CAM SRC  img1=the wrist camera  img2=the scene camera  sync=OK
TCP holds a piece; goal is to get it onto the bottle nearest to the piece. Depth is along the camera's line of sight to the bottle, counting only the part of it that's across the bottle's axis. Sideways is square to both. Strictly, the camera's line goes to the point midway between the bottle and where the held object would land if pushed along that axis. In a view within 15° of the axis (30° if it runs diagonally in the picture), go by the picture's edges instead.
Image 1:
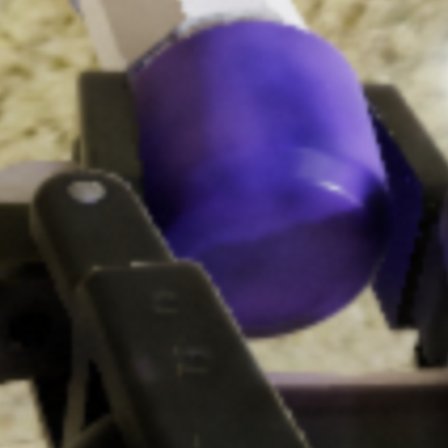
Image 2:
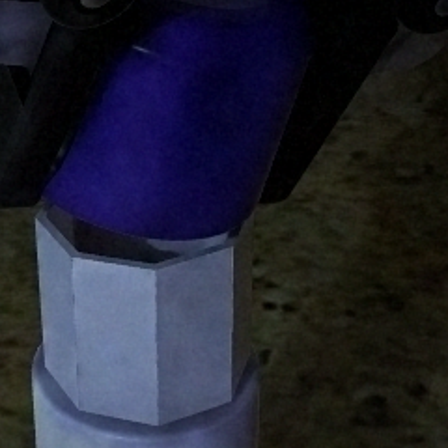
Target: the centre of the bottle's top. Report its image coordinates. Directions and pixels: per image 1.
[216, 81]
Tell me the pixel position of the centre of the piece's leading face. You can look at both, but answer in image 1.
[240, 111]
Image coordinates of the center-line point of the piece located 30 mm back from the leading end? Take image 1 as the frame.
[267, 266]
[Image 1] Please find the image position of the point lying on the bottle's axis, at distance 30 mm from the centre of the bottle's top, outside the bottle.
[284, 240]
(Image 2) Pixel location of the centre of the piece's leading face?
[132, 173]
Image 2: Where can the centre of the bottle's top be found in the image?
[143, 209]
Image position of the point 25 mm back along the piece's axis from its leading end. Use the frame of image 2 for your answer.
[175, 14]
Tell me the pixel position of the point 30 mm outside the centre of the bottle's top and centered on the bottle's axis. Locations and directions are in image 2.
[139, 18]
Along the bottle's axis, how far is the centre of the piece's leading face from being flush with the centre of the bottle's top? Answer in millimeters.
6.4 mm
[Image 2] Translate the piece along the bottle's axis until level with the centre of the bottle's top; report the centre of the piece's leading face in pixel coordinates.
[133, 212]
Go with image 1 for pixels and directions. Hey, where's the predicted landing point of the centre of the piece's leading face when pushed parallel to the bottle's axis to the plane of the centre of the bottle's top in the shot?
[226, 80]
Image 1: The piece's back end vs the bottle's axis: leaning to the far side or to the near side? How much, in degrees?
Near side, 11°
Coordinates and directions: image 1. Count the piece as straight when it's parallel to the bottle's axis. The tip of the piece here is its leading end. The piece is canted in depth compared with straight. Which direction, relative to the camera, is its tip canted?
Away from the camera
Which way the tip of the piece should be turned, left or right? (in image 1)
It should be turned to the left.
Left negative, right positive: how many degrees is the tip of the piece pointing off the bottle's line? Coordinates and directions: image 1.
9°
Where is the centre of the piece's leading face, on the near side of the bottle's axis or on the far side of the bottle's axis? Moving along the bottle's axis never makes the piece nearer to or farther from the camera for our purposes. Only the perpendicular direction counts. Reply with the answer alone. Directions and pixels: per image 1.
Far side
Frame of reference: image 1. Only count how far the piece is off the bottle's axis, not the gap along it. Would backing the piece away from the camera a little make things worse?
Yes
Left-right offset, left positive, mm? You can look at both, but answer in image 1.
-1.5 mm
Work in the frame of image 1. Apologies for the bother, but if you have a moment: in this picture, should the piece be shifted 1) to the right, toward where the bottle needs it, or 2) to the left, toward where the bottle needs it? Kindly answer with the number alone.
2
